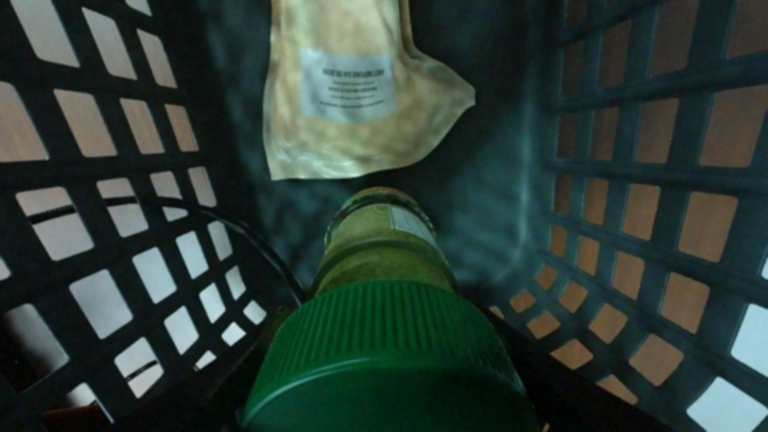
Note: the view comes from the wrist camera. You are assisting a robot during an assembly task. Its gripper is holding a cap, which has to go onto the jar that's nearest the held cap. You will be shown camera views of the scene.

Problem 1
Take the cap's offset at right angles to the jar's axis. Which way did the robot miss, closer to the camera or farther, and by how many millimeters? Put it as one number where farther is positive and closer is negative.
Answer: -4.5 mm
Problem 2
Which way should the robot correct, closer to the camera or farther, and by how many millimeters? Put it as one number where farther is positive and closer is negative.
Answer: +4.5 mm
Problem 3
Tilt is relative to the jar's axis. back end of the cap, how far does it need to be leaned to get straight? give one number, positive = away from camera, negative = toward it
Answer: -6.2°
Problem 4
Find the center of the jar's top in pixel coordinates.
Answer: (385, 330)
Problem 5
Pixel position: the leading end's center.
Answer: (386, 370)
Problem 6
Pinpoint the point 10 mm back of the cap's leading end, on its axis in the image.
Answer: (387, 409)
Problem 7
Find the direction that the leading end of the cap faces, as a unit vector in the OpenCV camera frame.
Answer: [-0.02, -0.39, 0.92]
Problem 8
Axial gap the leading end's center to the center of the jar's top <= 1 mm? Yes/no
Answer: no
